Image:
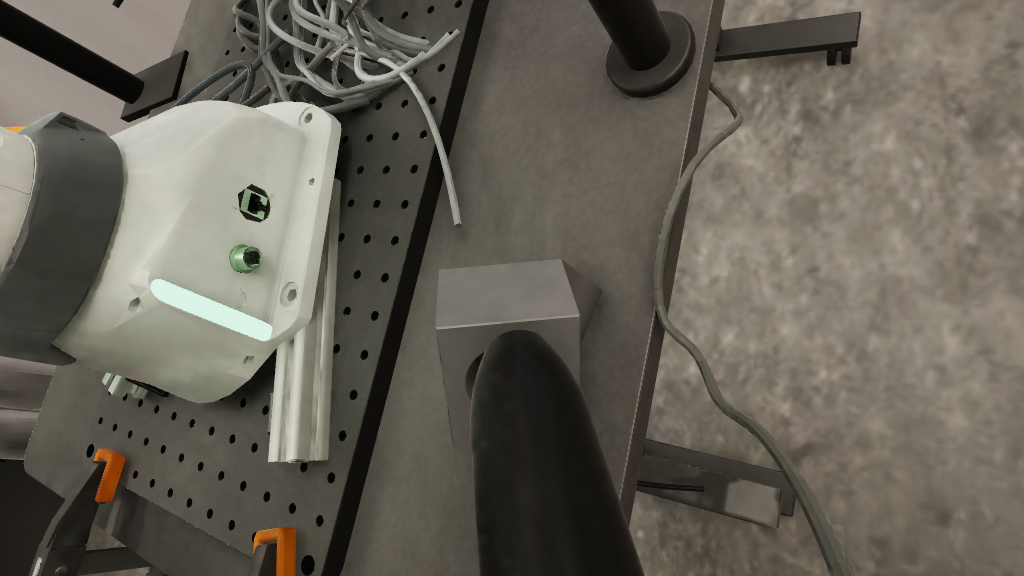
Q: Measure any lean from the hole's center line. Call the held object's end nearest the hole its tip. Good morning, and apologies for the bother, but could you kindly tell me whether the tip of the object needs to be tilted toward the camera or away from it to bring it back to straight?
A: Away
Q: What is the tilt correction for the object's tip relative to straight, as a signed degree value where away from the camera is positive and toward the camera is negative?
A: +2°
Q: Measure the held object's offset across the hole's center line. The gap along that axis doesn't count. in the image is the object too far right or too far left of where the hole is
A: too far right
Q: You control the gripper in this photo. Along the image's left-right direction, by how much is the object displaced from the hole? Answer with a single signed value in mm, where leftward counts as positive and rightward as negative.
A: -3.4 mm
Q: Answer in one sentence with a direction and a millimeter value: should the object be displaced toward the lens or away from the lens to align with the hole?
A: It should be displaced 25.0 mm away from the lens.
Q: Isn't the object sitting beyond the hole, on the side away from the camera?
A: No
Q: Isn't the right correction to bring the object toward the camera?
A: No
